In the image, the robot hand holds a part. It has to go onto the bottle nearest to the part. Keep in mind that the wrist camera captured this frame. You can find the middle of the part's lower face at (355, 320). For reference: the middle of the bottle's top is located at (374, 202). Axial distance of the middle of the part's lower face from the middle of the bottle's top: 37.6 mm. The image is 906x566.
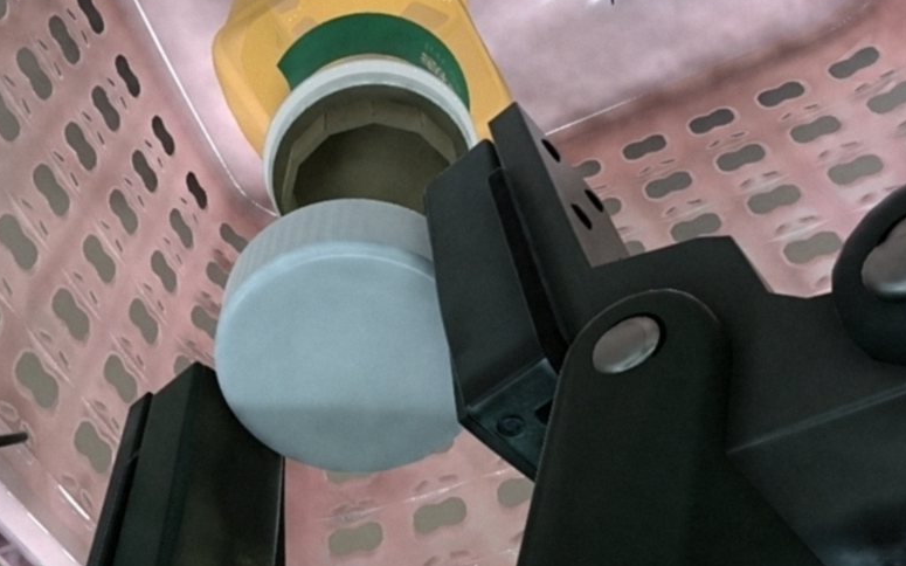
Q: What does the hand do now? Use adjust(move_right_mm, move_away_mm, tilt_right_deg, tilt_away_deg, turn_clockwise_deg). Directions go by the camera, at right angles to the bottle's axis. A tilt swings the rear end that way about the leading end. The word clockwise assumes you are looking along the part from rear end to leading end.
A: adjust(4.4, 0.7, 4, 4, 0)
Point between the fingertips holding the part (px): (347, 305)
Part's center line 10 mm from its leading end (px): (352, 358)
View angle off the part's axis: 31°
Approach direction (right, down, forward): [0.00, -0.57, 0.82]
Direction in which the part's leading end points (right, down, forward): [0.06, -0.52, 0.85]
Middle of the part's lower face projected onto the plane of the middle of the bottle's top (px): (349, 201)
